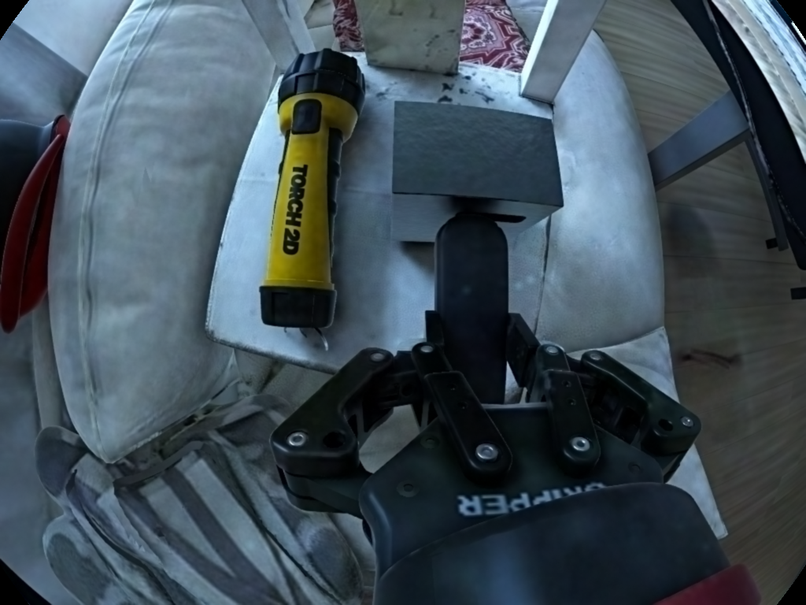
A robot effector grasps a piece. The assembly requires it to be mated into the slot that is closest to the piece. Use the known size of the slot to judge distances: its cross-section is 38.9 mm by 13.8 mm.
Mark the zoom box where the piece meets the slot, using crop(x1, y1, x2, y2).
crop(310, 180, 590, 460)
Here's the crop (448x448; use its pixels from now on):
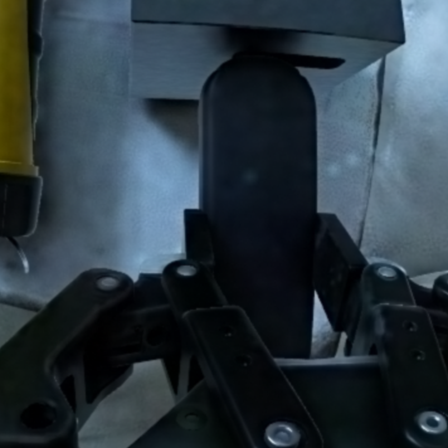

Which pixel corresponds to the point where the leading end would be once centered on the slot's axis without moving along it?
(288, 62)

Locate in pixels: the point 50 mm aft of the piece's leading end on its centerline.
(257, 211)

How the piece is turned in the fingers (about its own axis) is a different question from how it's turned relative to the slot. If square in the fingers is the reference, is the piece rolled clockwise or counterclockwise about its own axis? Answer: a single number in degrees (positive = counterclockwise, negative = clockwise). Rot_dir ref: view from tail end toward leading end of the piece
-6

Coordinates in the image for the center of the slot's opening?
(288, 60)

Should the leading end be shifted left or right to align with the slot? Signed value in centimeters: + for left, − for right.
-1.07

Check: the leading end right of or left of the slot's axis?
Left

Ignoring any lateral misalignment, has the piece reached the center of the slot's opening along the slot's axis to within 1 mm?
Yes

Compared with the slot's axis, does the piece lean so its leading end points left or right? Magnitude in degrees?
0°

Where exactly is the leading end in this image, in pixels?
(256, 57)

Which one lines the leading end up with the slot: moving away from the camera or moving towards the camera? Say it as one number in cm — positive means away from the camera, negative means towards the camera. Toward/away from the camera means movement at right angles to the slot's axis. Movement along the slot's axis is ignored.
0.56

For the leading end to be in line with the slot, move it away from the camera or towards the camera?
Away

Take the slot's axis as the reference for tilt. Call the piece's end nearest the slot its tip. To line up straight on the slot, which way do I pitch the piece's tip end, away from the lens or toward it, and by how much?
Away from the lens, 3°

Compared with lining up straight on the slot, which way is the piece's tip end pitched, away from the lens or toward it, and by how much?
Toward the lens, 3°

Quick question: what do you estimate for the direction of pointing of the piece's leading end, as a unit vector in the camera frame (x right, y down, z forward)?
[0.00, -1.00, -0.02]
